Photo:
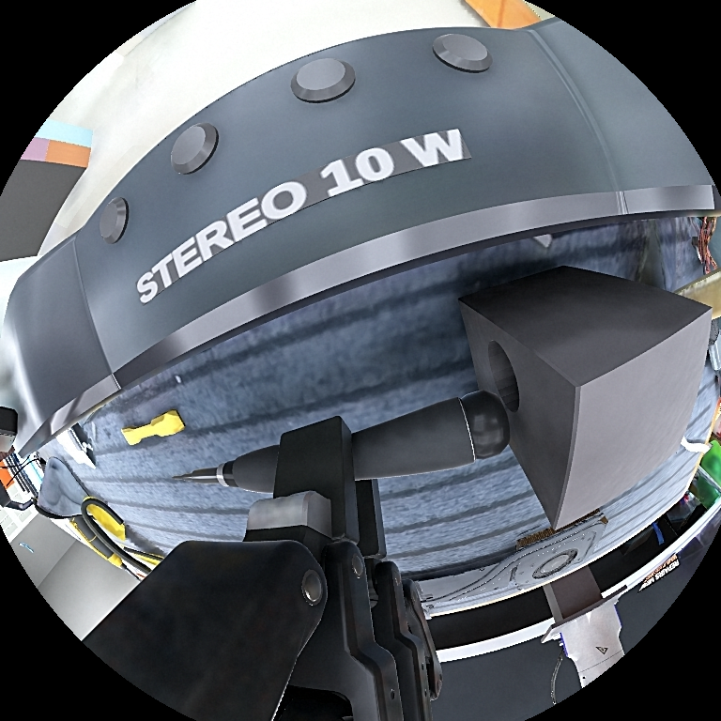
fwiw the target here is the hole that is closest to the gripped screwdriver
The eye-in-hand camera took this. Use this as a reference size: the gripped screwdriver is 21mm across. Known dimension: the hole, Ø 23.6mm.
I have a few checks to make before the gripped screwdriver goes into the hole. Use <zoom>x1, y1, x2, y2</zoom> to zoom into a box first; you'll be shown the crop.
<zoom>270, 240, 590, 560</zoom>
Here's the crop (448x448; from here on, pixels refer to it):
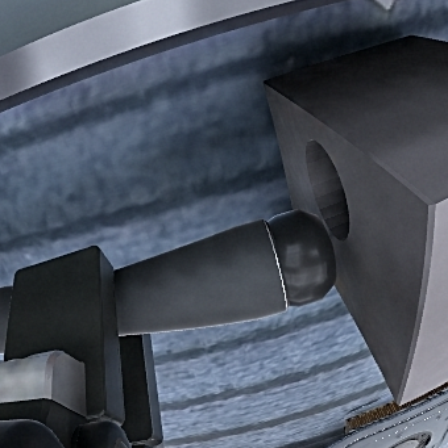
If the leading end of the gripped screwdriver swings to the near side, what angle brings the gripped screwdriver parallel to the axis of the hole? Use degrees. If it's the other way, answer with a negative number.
-2.8
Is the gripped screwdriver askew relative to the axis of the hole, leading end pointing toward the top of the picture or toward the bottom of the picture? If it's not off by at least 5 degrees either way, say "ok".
ok
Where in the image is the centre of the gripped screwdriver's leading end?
(331, 247)
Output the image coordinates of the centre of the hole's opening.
(326, 190)
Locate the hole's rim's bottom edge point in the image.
(343, 241)
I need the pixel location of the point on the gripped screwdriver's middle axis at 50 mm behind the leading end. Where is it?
(117, 303)
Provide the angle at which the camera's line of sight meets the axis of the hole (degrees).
73.3 degrees
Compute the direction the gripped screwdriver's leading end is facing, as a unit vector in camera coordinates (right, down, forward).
[0.93, -0.29, -0.24]
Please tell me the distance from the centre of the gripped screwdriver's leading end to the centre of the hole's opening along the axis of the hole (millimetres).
3 mm
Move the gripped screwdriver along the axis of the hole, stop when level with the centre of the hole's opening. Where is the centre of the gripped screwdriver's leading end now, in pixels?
(343, 242)
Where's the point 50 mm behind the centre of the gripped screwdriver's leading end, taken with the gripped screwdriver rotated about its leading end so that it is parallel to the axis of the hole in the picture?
(115, 312)
